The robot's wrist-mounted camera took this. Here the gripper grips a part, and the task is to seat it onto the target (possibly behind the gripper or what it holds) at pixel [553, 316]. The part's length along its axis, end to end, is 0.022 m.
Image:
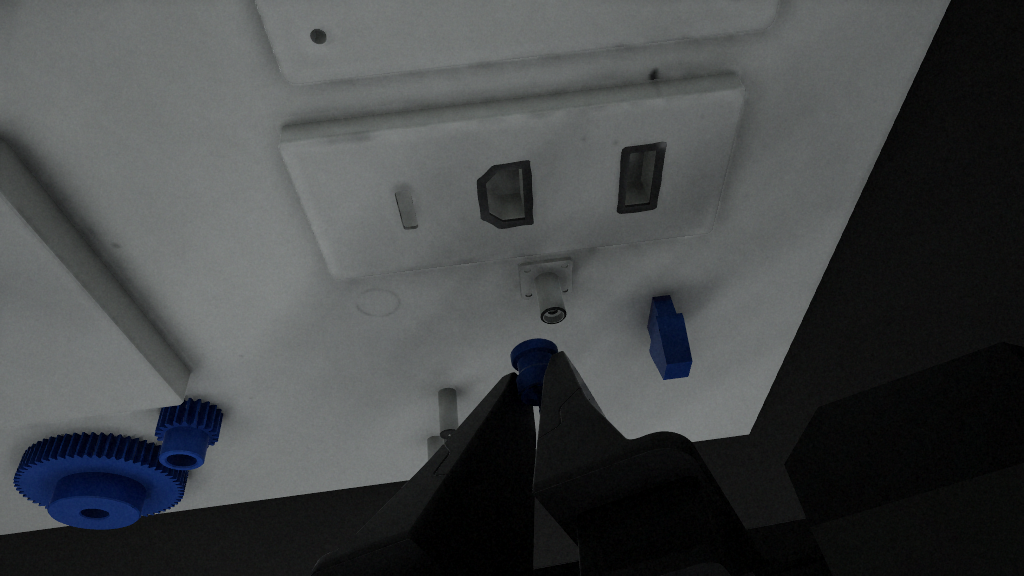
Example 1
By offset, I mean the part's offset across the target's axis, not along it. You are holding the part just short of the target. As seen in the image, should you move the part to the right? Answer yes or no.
Yes
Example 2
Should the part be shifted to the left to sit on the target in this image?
No
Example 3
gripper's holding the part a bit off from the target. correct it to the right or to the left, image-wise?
to the right
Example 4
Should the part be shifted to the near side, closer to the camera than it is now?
No
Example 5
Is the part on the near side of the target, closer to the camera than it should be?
Yes
